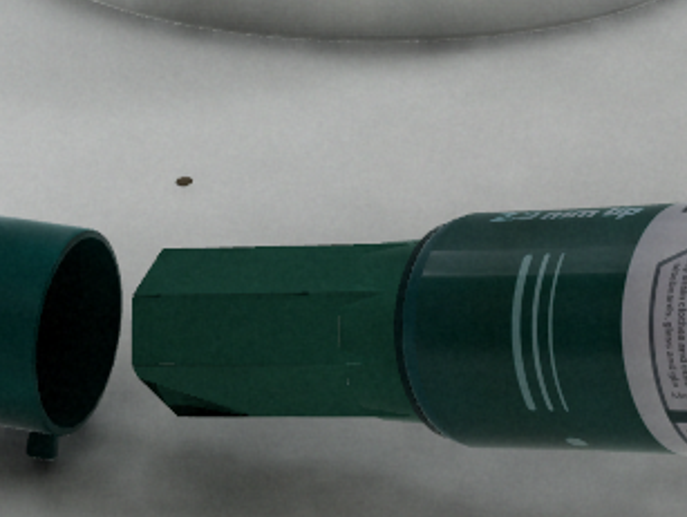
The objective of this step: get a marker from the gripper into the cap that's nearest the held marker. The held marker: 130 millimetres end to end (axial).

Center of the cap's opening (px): (77, 333)
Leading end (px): (182, 333)
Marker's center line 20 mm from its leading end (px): (371, 331)
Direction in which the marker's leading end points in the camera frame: [-0.77, 0.03, 0.63]
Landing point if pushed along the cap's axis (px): (95, 318)
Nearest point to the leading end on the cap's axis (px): (164, 347)

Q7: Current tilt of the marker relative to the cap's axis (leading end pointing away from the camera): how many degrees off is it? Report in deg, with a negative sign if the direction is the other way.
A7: 14

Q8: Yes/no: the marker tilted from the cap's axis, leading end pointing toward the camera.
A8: No

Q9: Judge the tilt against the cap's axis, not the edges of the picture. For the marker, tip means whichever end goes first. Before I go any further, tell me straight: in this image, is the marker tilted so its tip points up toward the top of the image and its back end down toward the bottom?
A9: No

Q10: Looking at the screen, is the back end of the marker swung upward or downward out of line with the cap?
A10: upward

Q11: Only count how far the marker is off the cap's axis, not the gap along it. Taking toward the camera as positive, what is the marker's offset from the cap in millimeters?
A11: -3.3 mm

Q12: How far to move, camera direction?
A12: 3.3 mm toward the camera.
